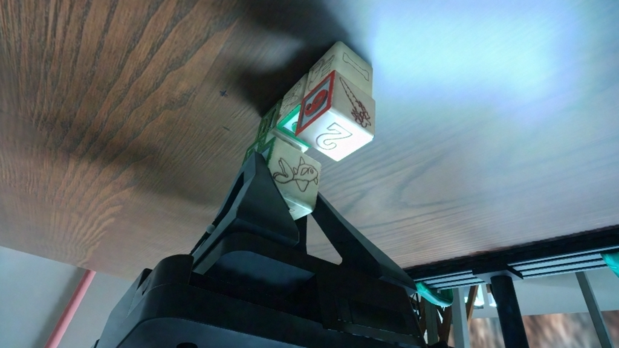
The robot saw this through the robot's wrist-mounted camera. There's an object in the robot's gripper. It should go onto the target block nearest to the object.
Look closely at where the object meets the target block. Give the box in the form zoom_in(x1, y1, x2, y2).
zoom_in(180, 20, 400, 240)
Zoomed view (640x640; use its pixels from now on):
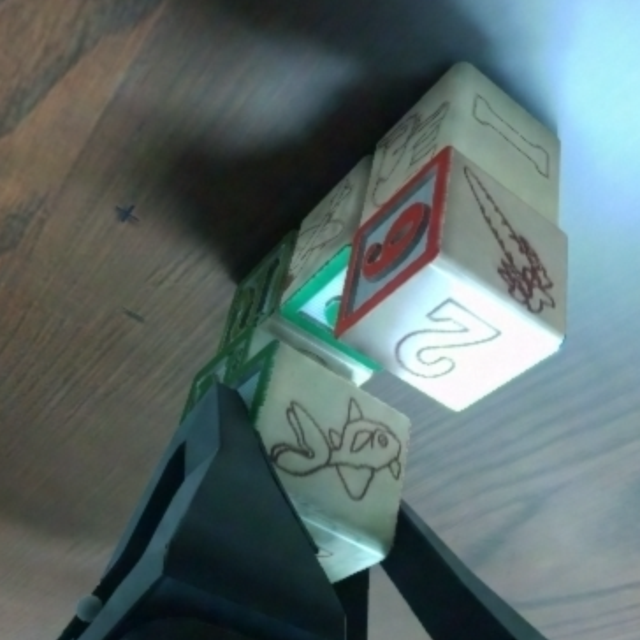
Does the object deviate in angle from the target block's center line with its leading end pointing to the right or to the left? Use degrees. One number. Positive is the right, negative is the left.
+0.4
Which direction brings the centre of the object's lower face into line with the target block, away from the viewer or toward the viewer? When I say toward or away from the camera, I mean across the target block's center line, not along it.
away
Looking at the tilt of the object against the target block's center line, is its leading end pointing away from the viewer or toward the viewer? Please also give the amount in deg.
toward, 0.2 degrees
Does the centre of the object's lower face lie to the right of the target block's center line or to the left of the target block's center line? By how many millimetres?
left, 8.8 mm
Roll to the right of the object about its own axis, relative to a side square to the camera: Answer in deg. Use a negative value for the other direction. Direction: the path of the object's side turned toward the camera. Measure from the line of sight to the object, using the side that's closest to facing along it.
+26.6
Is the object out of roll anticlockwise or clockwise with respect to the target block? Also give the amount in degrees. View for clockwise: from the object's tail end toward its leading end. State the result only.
clockwise, 0.8 degrees
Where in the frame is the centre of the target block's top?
(365, 313)
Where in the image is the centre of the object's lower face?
(302, 409)
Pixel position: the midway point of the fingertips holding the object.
(282, 458)
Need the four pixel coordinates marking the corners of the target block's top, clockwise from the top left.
(273, 313), (350, 240), (461, 314), (378, 375)
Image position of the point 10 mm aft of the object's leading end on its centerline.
(291, 452)
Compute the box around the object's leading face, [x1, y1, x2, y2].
[195, 333, 412, 471]
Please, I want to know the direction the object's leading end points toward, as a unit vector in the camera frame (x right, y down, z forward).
[0.14, -0.82, 0.56]
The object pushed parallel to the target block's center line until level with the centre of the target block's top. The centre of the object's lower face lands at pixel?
(333, 268)
